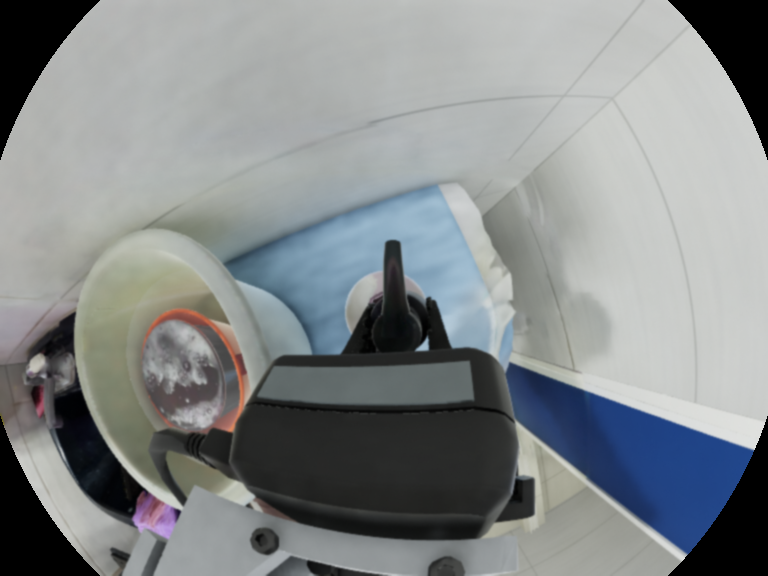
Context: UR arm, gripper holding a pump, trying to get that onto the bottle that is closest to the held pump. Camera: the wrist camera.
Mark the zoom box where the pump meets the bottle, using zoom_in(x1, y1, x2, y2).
zoom_in(330, 260, 470, 400)
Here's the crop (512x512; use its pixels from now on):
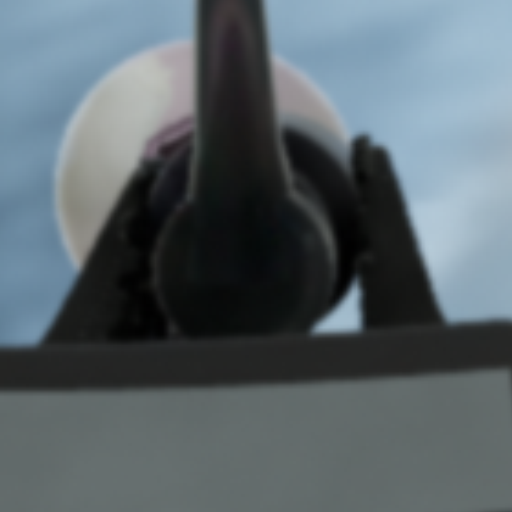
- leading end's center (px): (271, 214)
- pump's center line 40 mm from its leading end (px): (223, 268)
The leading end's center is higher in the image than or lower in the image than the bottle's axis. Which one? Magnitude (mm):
lower, 3.4 mm
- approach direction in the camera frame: [-0.01, 0.06, 1.00]
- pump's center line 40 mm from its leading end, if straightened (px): (301, 230)
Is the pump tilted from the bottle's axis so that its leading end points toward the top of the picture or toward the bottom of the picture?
up
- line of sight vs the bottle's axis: 2°
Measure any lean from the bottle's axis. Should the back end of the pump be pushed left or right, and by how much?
Right, 12°
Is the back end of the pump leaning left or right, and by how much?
Left, 12°
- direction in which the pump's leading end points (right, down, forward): [0.20, -0.04, 0.98]
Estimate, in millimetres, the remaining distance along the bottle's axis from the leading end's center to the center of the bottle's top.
Hard to tell when looking along the axis: about 3 to 20 mm. A look from the side would settle it.
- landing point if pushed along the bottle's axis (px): (268, 212)
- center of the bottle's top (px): (211, 190)
